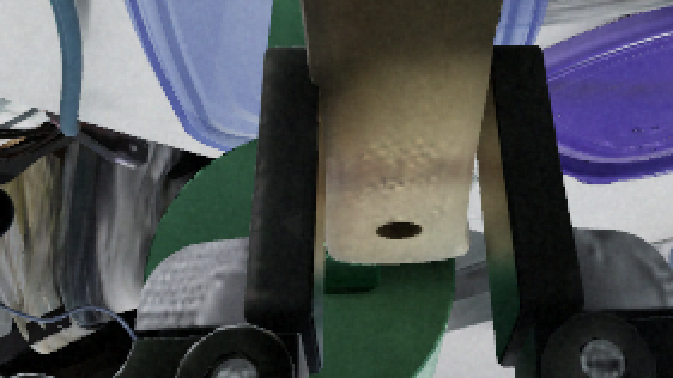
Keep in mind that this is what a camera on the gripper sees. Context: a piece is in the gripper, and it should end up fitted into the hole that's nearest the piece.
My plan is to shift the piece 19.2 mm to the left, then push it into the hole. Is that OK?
No. Swing the piece's back end 3° nearer to the camera, pivoting on its leading end. Then make that move, and push it straight in.
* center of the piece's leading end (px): [399, 249]
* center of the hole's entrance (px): [301, 269]
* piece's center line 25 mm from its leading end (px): [401, 198]
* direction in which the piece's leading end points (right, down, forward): [-0.06, 0.53, 0.85]
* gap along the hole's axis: 3.7 mm
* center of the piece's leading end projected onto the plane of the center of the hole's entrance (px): [399, 255]
